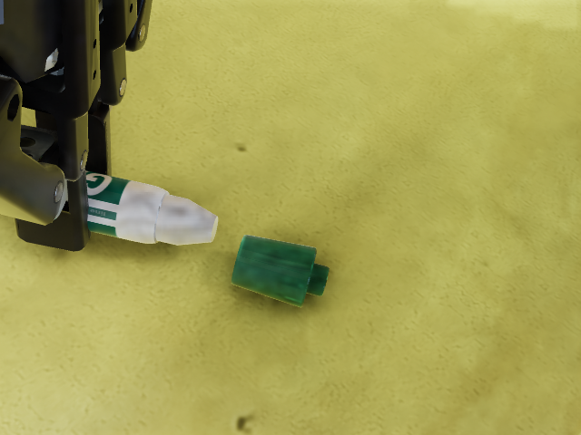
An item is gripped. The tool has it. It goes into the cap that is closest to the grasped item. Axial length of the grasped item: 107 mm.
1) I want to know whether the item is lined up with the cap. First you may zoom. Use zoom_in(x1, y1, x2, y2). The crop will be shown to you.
zoom_in(60, 120, 270, 330)
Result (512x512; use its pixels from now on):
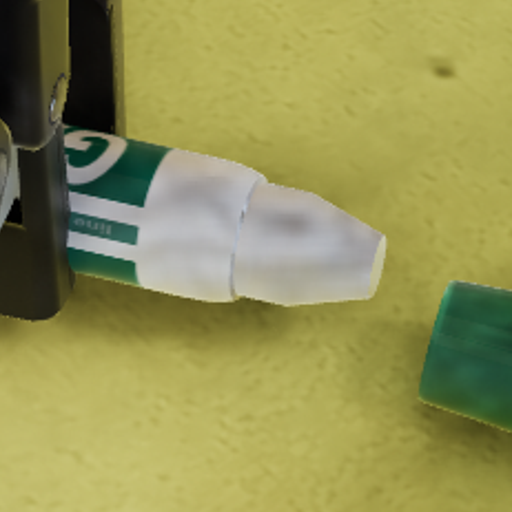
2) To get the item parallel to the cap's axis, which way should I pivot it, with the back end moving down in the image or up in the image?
up
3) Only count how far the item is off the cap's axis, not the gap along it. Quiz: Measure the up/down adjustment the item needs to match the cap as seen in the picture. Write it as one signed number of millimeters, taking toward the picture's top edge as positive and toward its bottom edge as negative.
-7.0 mm
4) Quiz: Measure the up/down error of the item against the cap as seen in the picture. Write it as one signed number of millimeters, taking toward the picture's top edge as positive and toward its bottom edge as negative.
+7.0 mm
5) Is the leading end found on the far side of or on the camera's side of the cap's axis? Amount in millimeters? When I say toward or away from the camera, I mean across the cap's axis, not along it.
Can't tell exactly from this view: probably between 22.0 mm to the camera's side and 6.0 mm to the camera's side. I'd look again from closer, or from another side.
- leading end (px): (377, 266)
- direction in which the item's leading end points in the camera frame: [0.97, 0.22, -0.08]
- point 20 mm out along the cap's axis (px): (282, 300)
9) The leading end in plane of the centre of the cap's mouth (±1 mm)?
no
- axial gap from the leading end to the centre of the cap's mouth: 8.5 mm
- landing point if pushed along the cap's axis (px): (444, 284)
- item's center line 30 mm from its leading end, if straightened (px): (143, 206)
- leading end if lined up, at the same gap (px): (369, 322)
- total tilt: 4°
